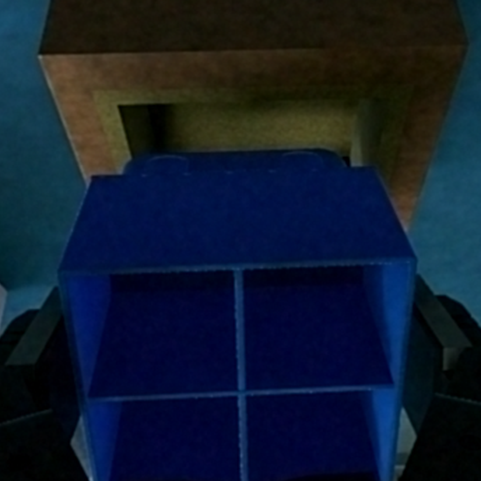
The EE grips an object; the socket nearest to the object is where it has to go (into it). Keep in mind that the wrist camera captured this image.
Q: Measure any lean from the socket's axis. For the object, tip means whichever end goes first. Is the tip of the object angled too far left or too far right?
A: Too far left
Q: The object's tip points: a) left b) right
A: a
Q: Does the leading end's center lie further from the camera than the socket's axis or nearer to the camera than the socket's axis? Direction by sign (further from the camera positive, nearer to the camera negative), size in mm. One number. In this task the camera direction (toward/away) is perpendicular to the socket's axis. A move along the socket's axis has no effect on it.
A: -0.9
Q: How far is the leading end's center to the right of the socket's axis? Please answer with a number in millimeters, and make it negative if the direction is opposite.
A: -5.5
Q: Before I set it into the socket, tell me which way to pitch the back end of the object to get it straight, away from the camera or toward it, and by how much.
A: Away from the camera by 28°
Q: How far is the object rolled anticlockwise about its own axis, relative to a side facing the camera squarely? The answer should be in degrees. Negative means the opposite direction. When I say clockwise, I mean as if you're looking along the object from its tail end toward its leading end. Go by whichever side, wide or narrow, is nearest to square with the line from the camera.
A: -1
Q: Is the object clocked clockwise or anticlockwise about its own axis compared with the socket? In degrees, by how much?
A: Clockwise, 1°
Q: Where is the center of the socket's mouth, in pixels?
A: (255, 179)
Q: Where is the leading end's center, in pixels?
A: (236, 248)
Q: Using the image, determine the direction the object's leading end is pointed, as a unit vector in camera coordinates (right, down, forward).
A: [-0.05, -0.44, 0.90]
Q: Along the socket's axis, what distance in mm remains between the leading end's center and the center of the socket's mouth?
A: 23.2 mm
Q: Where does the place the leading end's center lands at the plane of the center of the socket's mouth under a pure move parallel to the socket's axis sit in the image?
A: (236, 177)
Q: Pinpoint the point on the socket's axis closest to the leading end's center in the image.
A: (257, 250)
